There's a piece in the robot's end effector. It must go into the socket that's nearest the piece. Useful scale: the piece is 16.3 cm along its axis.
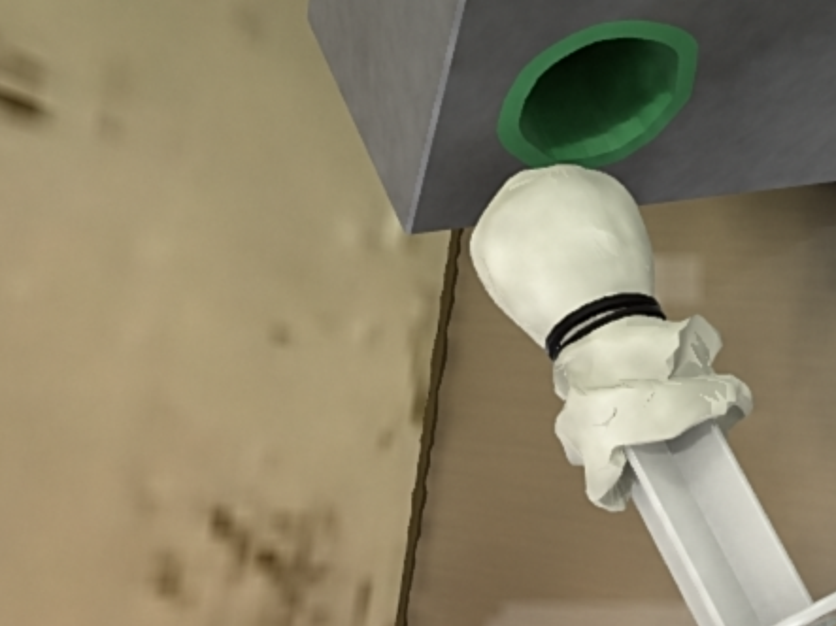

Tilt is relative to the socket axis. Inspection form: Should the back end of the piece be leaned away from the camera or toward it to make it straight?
The back end should be leaned 3° toward the camera.

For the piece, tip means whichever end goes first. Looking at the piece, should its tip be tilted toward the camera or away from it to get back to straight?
away

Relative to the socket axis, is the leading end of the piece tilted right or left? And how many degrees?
1° left
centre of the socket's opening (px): [602, 100]
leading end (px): [534, 190]
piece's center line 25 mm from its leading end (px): [630, 370]
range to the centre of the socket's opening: 14.5 cm
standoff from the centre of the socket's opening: 6.8 mm
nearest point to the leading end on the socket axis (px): [626, 145]
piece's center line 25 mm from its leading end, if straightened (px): [623, 369]
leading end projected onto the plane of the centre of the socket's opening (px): [511, 144]
